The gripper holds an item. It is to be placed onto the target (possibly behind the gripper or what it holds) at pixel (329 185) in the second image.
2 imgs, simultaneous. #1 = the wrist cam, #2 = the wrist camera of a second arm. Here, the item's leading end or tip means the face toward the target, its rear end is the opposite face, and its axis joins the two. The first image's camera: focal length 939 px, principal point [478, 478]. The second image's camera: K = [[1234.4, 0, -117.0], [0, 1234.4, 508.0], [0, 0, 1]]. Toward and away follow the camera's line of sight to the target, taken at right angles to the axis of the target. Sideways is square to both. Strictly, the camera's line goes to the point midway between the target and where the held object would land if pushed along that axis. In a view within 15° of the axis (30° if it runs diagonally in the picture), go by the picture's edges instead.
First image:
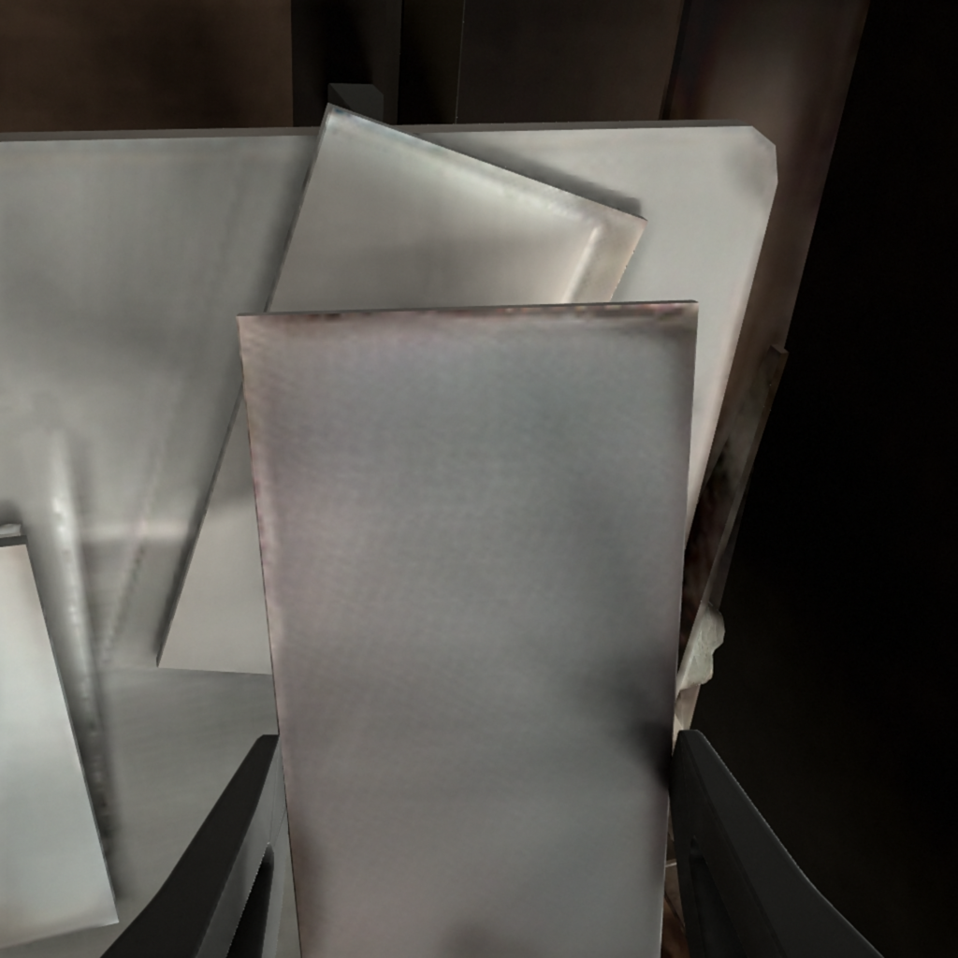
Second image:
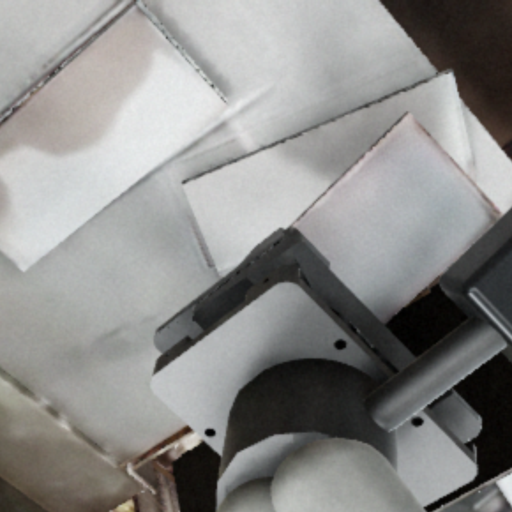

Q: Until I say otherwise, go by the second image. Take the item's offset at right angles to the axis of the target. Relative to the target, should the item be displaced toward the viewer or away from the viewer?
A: Toward the viewer
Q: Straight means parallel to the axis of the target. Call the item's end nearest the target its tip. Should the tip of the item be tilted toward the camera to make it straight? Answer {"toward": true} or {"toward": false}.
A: {"toward": true}
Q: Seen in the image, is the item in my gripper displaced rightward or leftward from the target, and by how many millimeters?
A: Leftward, 7.3 mm
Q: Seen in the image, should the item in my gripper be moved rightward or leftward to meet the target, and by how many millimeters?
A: Rightward, 7.3 mm
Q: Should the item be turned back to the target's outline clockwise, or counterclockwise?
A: clockwise
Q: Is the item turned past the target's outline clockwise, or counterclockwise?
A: counterclockwise
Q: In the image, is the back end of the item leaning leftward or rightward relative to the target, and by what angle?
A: Rightward, 10.6°
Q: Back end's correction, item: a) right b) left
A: b
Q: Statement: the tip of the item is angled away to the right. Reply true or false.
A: false
